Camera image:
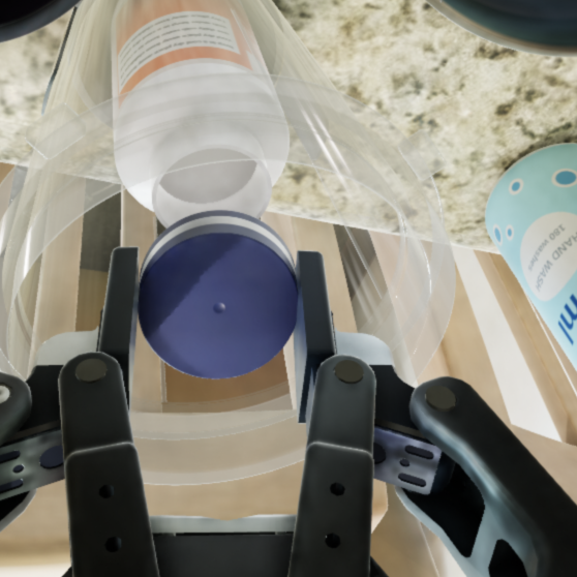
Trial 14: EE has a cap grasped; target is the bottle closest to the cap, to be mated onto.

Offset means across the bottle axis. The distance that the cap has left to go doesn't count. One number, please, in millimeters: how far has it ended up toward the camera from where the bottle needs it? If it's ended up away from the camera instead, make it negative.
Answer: -16.7 mm

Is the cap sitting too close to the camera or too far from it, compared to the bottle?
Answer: Too far

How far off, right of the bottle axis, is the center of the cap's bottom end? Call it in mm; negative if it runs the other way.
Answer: -2.8

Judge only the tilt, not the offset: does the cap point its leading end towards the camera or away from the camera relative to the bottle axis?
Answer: Away

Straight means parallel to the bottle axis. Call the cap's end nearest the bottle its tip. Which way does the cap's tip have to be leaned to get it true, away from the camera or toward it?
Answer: Toward

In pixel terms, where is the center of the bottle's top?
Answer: [212, 194]

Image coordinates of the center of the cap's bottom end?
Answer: [218, 282]

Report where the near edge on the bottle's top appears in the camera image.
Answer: [203, 145]

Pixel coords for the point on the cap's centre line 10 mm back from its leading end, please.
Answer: [219, 301]

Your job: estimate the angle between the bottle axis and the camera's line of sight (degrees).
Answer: 38°

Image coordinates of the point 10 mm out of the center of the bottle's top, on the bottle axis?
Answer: [217, 218]

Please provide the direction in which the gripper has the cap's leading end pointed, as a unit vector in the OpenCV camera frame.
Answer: [-0.10, -0.23, 0.97]

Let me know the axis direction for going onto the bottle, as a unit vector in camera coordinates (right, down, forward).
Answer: [-0.20, -0.51, 0.84]

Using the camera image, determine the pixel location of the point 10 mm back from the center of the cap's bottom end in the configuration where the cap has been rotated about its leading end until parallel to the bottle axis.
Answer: [223, 310]

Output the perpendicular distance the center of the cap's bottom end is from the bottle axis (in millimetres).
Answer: 16.9 mm
